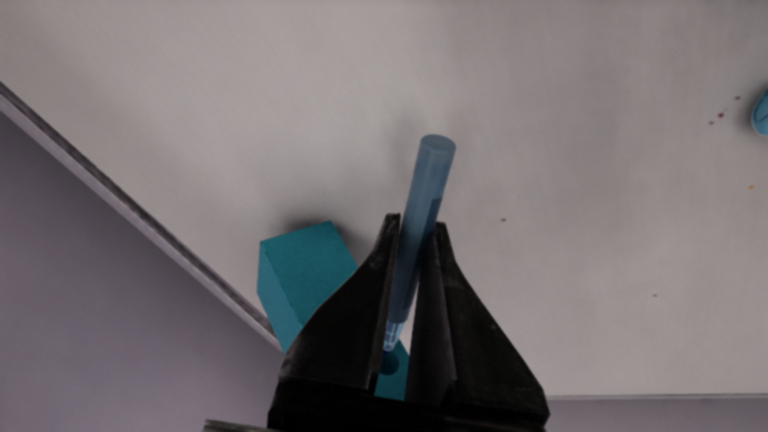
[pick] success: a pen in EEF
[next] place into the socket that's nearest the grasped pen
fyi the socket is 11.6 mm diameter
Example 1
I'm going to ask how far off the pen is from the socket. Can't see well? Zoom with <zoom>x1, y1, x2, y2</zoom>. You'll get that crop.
<zoom>340, 290, 450, 400</zoom>
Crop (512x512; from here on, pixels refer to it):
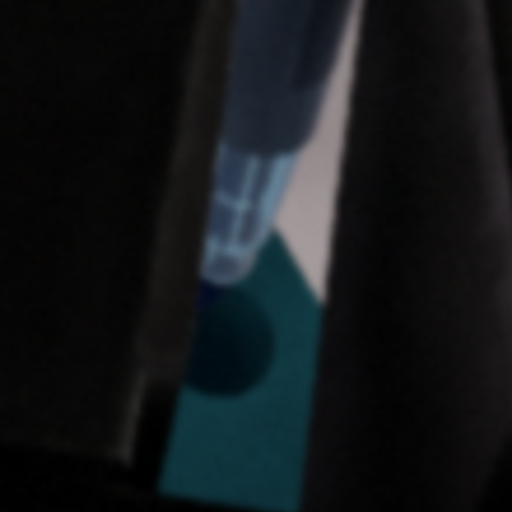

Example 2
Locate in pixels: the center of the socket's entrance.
(217, 338)

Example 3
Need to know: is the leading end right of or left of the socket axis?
Left

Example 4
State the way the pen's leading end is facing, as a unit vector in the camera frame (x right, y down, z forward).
[-0.16, 0.80, 0.58]

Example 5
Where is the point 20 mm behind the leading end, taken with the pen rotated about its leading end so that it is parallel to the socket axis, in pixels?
(264, 215)

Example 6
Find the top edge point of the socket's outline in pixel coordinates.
(217, 281)

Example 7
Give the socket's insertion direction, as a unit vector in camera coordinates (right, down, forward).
[-0.24, 0.60, 0.76]

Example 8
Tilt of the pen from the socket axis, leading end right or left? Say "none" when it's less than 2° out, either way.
Right

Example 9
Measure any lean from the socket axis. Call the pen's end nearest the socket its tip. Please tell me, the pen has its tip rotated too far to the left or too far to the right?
Too far to the right.

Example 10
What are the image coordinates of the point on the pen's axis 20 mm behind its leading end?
(244, 161)

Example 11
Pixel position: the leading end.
(209, 299)

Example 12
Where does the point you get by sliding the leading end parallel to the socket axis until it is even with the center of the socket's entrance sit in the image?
(191, 327)

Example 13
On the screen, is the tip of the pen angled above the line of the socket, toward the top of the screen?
No

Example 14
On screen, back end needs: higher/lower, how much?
Lower, 15°
